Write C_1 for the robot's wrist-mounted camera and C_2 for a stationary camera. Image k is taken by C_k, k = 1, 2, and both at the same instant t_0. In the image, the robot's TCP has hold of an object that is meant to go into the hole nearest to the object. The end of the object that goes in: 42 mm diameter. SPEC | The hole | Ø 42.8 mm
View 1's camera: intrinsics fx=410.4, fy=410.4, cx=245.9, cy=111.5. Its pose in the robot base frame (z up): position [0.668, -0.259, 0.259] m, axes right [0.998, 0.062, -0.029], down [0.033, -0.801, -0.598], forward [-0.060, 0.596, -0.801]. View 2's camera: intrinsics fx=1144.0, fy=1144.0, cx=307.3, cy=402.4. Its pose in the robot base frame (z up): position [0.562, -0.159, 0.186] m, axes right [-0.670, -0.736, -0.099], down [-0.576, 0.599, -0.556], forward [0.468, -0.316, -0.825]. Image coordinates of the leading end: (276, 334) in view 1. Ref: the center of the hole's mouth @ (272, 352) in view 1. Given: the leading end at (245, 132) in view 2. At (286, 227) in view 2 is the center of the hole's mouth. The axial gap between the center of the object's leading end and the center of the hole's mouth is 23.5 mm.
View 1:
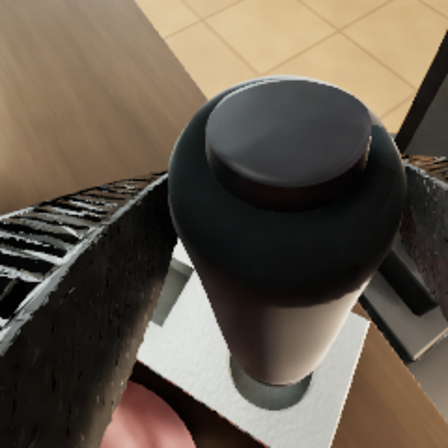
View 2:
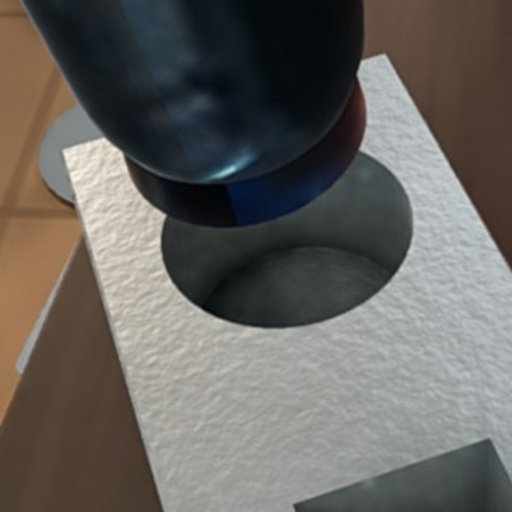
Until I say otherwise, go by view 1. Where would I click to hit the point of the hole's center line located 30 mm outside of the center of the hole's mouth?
(274, 342)

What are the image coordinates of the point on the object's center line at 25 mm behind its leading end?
(277, 315)

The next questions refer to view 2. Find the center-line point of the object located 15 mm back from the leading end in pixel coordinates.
(222, 60)

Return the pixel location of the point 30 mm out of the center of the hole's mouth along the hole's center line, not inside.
(262, 88)

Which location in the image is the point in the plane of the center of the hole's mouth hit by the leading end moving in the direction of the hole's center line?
(265, 237)

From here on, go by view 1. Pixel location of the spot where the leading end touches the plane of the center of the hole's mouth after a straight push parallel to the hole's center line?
(274, 343)

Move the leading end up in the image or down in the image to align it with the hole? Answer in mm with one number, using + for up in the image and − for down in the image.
-3.8

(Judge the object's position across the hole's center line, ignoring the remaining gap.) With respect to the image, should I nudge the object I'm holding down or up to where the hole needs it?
down

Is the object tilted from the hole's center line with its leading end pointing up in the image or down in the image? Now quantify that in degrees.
7 degrees down

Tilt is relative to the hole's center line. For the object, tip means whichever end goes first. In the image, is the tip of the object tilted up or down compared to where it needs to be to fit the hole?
down

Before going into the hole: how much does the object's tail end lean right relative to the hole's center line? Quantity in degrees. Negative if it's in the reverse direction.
-1

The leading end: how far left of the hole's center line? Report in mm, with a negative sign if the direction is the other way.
-1.1

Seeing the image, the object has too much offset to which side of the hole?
The right

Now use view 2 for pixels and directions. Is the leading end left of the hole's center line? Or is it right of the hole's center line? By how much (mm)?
3.7 mm left

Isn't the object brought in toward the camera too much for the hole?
Yes

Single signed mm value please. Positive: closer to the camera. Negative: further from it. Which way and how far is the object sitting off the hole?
1.5
